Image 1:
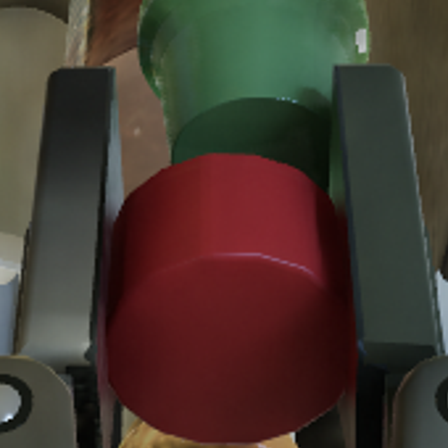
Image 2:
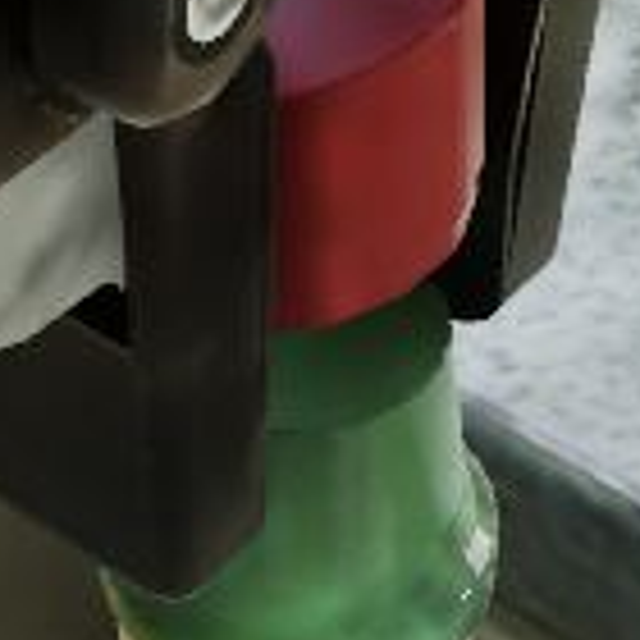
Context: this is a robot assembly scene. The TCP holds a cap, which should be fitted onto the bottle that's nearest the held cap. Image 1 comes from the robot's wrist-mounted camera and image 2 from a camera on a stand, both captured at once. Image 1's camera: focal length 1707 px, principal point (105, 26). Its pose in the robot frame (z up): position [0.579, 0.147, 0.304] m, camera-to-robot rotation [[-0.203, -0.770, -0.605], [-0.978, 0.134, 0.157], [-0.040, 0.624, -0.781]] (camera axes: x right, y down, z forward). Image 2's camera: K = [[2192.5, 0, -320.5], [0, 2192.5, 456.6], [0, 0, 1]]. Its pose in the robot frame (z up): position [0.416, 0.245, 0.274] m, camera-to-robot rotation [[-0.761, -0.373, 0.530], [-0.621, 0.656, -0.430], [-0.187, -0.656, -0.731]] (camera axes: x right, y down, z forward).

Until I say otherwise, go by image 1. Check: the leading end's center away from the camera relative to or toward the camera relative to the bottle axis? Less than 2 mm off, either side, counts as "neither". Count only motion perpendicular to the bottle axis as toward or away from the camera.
neither
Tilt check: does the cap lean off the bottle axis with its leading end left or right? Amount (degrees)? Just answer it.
left, 1°
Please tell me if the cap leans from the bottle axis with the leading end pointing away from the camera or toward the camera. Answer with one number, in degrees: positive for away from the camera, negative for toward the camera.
5
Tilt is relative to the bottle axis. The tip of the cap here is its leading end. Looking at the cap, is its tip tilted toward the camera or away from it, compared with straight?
away
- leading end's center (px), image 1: (226, 247)
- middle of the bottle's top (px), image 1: (257, 162)
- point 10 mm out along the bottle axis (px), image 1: (260, 232)
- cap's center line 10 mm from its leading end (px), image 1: (228, 320)
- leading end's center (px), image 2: (256, 196)
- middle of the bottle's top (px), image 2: (296, 322)
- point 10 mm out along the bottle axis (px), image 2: (299, 198)
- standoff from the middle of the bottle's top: 12 mm
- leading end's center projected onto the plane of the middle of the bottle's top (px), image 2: (255, 351)
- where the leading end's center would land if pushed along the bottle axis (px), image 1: (224, 159)
